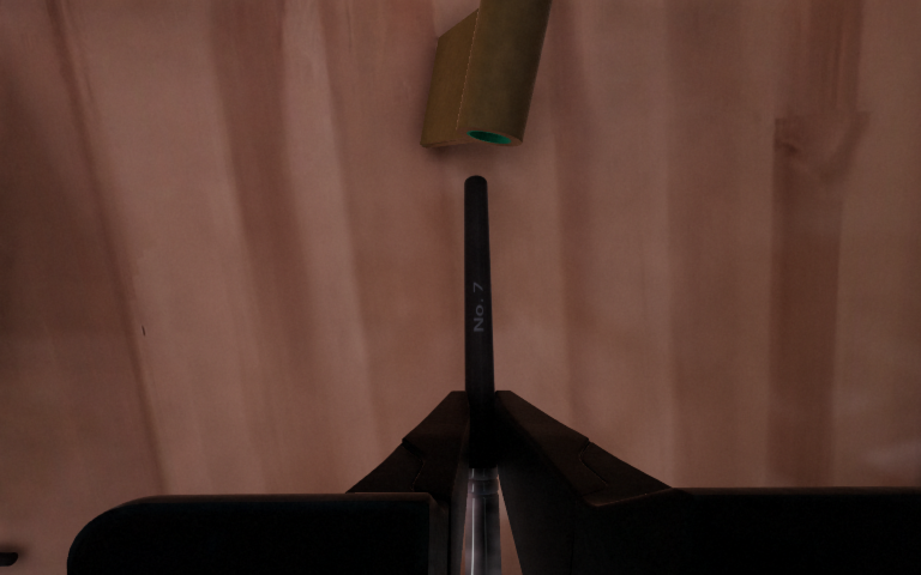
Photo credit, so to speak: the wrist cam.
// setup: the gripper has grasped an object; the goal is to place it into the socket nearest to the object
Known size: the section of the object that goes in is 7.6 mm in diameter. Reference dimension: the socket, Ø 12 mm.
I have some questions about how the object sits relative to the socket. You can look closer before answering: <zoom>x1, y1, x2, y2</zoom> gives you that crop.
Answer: <zoom>410, 110, 580, 280</zoom>
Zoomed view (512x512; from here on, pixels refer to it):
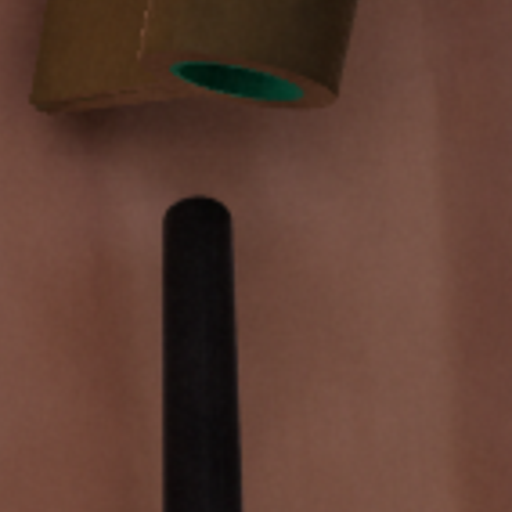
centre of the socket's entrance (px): (237, 82)
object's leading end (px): (196, 204)
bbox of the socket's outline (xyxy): [178, 63, 296, 99]
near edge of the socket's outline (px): (240, 68)
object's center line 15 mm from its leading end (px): (199, 338)
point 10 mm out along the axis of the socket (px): (216, 183)
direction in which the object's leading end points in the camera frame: [-0.01, -0.95, 0.30]
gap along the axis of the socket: 12.3 mm
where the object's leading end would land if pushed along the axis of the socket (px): (221, 79)
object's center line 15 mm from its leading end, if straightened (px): (167, 351)
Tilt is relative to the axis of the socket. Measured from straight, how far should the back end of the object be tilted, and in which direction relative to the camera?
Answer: 26°, away from the camera
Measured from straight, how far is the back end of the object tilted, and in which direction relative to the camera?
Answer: 26°, toward the camera
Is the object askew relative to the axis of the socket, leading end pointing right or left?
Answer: left
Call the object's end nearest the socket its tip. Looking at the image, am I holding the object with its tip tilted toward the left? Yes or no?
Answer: Yes
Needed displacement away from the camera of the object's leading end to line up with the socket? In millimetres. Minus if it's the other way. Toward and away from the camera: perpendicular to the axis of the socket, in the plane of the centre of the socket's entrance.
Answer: -0.2
